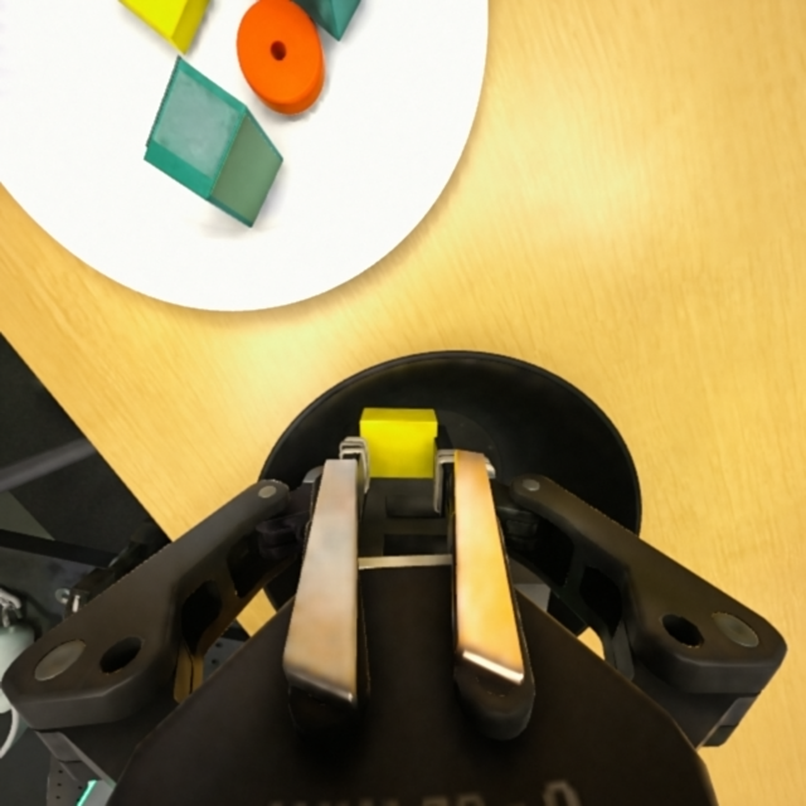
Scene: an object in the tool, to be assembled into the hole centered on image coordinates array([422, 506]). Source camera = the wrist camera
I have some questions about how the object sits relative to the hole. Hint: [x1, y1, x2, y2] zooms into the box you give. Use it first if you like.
[280, 340, 500, 560]
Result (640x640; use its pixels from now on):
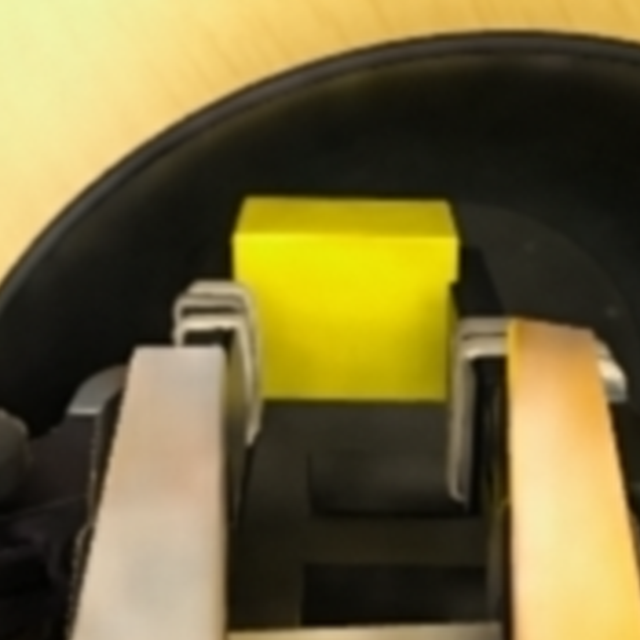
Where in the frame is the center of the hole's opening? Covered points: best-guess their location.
[413, 482]
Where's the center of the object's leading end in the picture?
[345, 374]
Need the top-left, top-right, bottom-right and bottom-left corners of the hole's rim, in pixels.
[309, 449], [510, 452], [531, 520], [304, 517]
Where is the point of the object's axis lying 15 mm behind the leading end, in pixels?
[347, 291]
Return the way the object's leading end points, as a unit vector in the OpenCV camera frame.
[-0.02, 0.94, 0.35]
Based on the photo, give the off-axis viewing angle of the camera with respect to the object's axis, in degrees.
57°
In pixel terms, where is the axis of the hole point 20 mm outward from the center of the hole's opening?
[418, 380]
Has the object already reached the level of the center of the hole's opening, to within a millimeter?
no
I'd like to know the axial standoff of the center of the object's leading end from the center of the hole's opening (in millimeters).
24 mm
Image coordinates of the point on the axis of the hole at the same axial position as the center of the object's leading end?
[419, 356]
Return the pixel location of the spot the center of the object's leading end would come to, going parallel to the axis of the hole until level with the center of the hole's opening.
[343, 504]
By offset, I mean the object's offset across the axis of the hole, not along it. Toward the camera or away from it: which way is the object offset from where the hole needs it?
Toward
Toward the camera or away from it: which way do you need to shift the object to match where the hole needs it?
Away
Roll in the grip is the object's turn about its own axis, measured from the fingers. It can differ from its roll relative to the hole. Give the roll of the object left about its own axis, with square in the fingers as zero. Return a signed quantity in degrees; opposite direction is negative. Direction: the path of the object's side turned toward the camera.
2
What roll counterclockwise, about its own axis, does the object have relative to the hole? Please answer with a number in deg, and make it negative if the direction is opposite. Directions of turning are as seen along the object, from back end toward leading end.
0
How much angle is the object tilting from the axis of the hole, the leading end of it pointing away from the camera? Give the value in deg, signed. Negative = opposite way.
5
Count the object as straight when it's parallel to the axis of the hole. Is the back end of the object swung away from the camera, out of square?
No
